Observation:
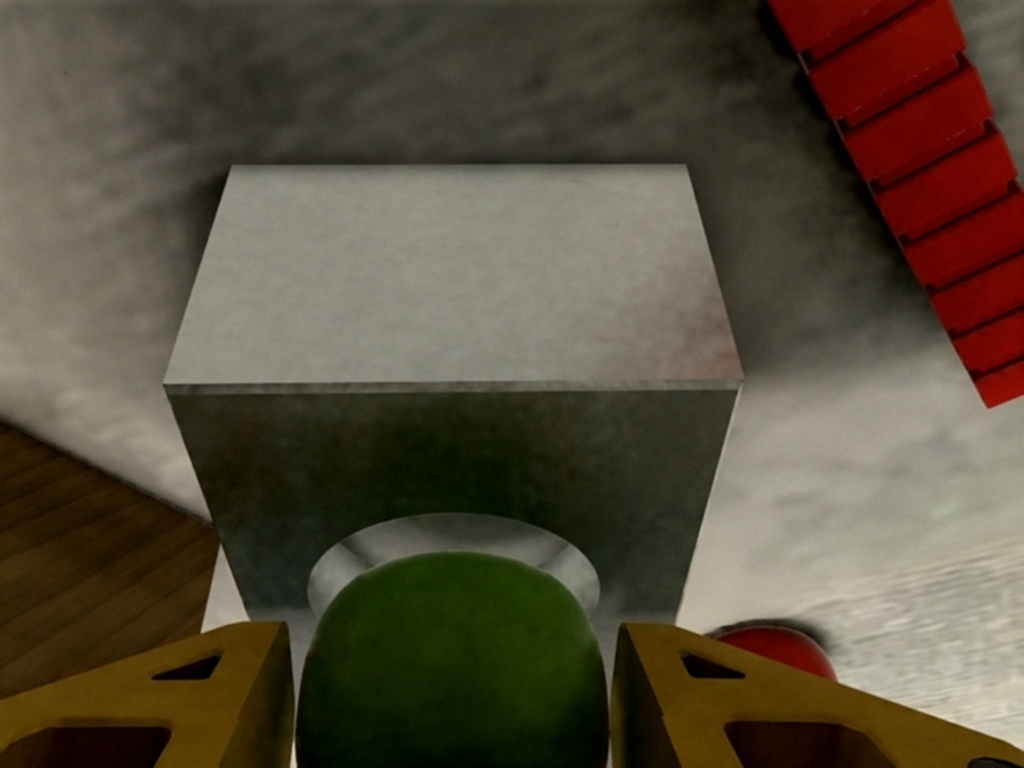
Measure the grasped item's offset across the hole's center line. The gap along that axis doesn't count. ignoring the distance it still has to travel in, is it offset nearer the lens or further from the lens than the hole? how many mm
nearer the lens, 5 mm
